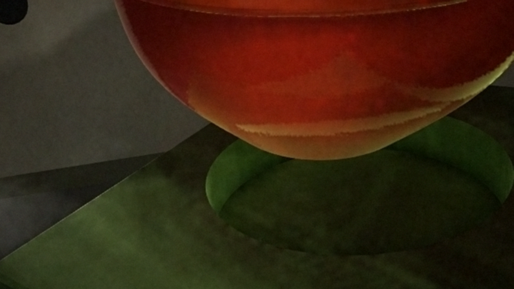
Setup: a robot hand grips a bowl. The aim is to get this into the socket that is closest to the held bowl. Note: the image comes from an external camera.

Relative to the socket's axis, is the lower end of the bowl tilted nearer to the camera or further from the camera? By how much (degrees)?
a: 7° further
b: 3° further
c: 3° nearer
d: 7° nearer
a

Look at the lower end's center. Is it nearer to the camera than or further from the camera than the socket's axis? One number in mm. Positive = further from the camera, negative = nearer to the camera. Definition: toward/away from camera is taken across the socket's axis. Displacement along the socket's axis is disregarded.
5.6

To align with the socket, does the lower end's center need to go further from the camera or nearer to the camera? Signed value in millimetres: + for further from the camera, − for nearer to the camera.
-5.6

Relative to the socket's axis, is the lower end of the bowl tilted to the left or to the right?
left

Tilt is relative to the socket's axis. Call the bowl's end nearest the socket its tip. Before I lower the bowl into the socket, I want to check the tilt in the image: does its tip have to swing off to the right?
Yes

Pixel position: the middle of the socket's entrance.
(349, 164)

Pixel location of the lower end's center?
(318, 109)

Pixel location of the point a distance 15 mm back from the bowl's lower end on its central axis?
(319, 59)

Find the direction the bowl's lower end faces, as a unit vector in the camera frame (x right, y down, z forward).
[0.09, 0.81, 0.58]

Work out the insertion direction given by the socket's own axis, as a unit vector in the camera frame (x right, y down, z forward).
[0.16, 0.87, 0.46]

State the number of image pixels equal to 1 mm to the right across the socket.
3.7

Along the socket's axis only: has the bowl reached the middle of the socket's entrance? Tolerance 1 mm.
no

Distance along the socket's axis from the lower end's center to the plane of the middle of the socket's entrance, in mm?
14.8 mm

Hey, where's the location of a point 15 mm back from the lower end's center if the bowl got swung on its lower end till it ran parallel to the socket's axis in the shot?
(314, 56)

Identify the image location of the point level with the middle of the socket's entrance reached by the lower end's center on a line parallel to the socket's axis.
(322, 157)
